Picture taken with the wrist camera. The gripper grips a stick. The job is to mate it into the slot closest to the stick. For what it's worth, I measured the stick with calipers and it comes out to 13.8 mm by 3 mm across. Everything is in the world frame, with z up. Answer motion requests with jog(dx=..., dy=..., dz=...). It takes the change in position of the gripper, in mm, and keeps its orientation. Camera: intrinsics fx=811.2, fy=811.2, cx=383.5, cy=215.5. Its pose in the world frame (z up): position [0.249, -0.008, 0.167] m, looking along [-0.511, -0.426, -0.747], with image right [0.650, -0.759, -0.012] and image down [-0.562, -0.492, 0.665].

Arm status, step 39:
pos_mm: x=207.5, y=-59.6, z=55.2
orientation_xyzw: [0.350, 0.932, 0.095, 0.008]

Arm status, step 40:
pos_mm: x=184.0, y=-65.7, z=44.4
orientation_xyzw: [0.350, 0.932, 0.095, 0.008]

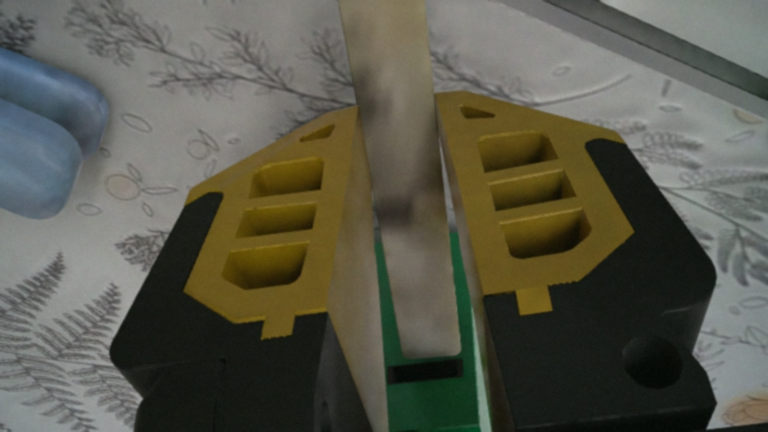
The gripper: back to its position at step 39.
jog(dx=23.5, dy=6.1, dz=10.8)
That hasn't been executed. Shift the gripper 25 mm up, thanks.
jog(dx=0.0, dy=0.0, dz=25.0)
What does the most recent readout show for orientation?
[0.350, 0.932, 0.095, 0.008]
